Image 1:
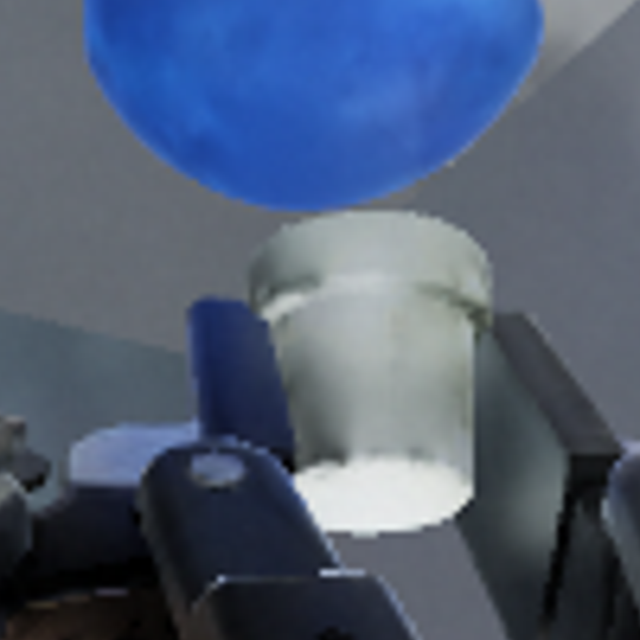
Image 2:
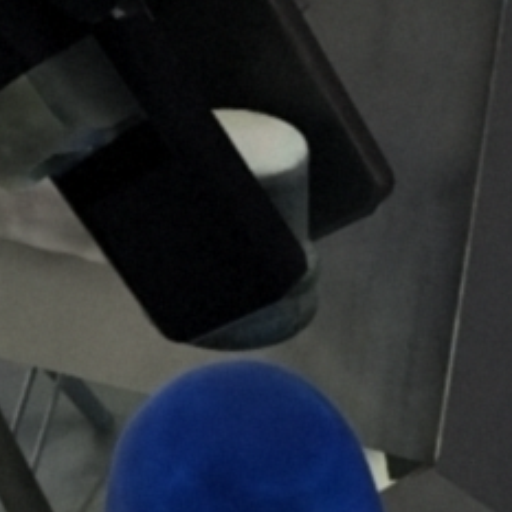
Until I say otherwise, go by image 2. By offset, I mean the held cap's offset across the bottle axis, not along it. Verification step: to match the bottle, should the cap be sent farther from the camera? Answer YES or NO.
NO
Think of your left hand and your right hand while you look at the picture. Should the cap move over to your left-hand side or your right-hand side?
It should move over to the right-hand side.
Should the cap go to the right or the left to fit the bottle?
It should go to the right.
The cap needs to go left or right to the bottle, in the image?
Right
